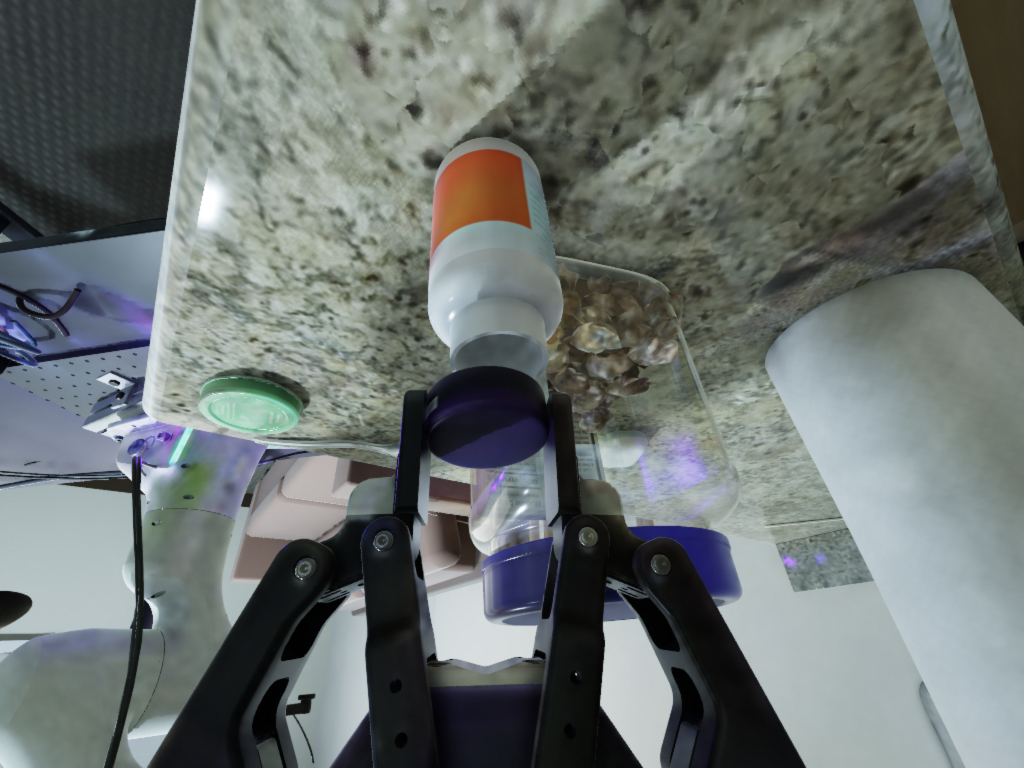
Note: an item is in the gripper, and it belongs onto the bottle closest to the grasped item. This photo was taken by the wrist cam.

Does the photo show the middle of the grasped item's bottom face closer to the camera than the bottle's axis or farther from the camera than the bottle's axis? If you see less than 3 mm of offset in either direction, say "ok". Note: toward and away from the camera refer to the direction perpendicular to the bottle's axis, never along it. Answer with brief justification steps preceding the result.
Leading end at [485, 403], bottle at [499, 363]
Gap along the axis ≈ 12.7 mm
Pushed straight on, it lands at [484, 372]
Its miss has a component of 8.6 px farther from the camera
Scale that way ≈ 1.66 px/mm
Offset = 8.6 / 1.66 = 5.2 mm
Final answer: Farther
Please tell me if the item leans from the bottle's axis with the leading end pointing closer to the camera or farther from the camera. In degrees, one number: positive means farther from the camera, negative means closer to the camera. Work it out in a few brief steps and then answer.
Leading end at [485, 403]
10 mm back along its center line: [487, 428]
If it were straight, that would be at [486, 430]
The difference has a component of 1.3 px closer to the camera
At about 1.42 px/mm, that's 1.3 / 1.42 = 0.9 mm
Its tail end leans asin(0.9 / 10) = 5° that way, so its leading end points farther from the camera
Final answer: 5
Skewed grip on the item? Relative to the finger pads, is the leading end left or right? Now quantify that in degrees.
3° left
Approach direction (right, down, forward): [-0.06, -0.83, 0.55]
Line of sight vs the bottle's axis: 54°
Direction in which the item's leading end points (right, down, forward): [-0.08, -0.78, 0.62]
